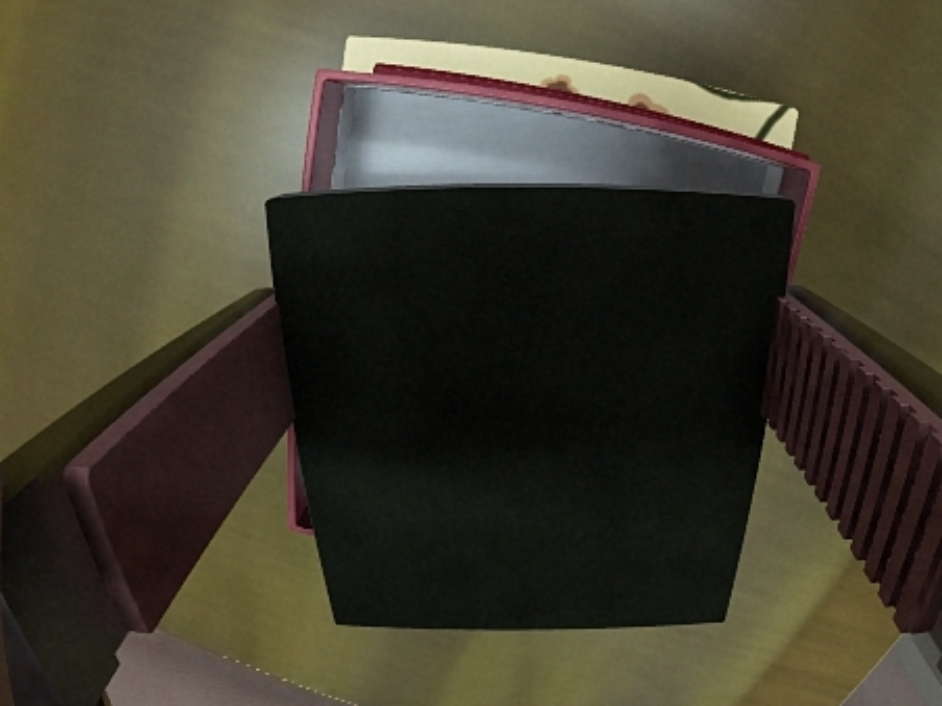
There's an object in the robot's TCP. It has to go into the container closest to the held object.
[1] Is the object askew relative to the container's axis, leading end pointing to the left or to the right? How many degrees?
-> 0 degrees
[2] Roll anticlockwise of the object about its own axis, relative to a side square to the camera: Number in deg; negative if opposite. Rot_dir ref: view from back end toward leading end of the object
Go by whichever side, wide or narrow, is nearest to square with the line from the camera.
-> -1
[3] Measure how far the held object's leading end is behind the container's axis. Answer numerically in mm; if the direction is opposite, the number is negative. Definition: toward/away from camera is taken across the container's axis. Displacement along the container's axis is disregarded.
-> 11
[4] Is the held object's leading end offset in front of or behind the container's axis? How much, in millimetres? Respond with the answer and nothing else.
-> Behind, 11 mm
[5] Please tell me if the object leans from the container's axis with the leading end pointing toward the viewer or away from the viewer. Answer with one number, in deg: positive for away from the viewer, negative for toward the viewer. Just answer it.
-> -1
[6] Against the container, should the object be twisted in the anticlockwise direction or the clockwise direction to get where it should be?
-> clockwise
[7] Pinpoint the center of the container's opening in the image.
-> [528, 361]
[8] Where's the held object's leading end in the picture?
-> [530, 426]
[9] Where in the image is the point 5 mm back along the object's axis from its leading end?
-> [530, 440]
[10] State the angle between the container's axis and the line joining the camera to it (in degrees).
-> 20 degrees
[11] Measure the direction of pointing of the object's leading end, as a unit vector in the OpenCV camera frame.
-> [-0.02, -0.43, 0.90]
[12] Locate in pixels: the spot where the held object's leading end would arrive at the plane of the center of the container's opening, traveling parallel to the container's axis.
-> [530, 420]
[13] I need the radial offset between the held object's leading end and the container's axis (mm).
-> 11 mm
